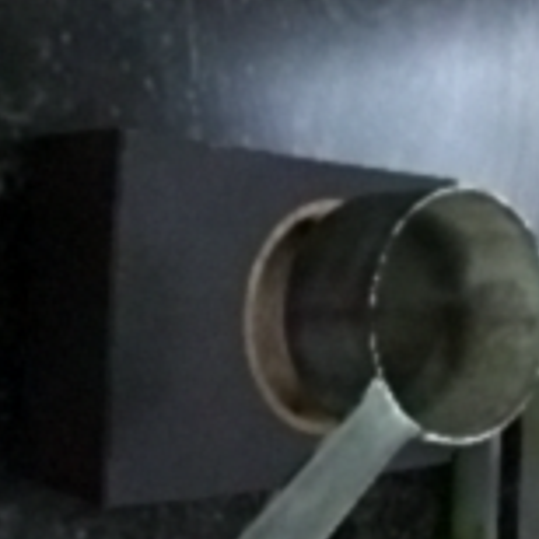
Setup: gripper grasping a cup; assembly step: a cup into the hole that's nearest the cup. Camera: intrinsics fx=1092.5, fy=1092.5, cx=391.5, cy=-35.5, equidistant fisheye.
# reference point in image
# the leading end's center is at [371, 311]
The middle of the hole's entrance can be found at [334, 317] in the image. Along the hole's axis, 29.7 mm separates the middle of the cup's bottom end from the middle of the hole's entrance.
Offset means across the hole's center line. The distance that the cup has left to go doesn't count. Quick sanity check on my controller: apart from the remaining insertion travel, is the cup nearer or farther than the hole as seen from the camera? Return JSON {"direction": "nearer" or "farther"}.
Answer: {"direction": "nearer"}
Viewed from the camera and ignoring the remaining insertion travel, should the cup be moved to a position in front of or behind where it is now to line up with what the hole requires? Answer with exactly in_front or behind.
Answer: behind
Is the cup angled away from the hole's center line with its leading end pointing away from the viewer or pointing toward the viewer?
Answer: Away
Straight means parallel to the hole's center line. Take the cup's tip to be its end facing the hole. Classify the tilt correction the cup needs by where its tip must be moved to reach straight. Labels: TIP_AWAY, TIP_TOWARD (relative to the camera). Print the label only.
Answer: TIP_TOWARD
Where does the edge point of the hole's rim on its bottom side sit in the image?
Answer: [328, 424]
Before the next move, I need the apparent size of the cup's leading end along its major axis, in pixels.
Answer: 226
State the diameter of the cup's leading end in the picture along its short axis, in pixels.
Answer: 174
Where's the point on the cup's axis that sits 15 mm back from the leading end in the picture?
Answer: [430, 313]
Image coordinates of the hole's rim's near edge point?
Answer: [252, 312]
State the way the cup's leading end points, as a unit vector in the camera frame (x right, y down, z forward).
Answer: [-0.67, 0.21, 0.72]
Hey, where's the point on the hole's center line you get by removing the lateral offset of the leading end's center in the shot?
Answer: [445, 323]
